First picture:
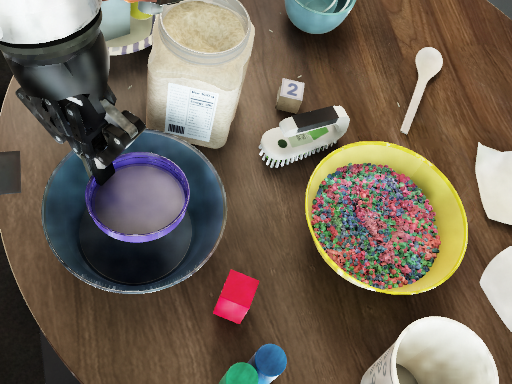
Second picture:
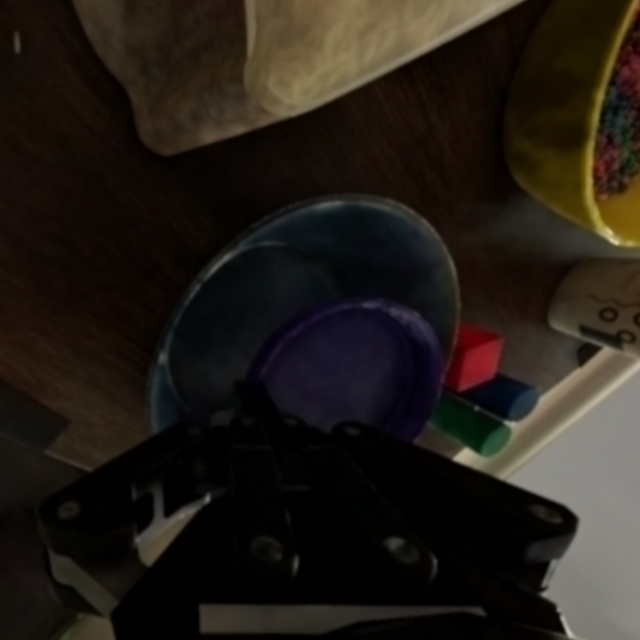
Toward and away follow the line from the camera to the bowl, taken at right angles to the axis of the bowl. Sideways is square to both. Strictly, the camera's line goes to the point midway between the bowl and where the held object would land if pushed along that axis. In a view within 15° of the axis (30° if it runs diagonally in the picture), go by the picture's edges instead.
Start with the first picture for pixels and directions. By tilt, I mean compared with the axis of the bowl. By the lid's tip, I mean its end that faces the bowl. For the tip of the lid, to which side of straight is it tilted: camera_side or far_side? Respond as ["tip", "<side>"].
["tip", "camera_side"]

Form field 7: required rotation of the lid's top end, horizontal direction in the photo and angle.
Right, 4°

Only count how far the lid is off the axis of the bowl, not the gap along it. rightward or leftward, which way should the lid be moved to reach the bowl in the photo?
leftward
